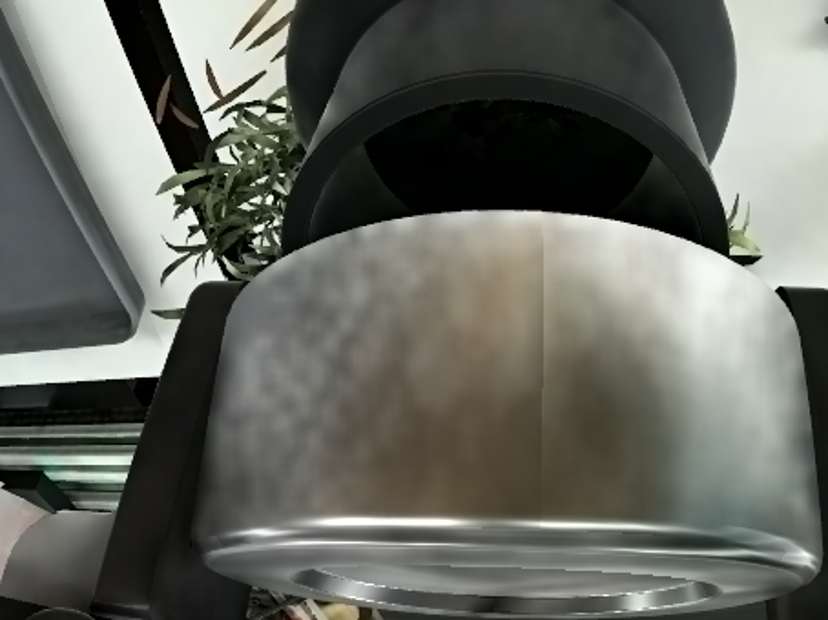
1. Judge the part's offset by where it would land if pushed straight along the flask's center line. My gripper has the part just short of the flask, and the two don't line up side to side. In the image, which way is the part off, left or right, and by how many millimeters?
Right, 1 mm
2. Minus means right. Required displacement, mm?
1 mm
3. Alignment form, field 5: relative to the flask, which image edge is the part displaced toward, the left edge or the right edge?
Right edge
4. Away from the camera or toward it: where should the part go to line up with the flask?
Toward it
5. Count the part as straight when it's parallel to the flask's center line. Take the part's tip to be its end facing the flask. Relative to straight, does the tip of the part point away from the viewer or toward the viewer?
toward
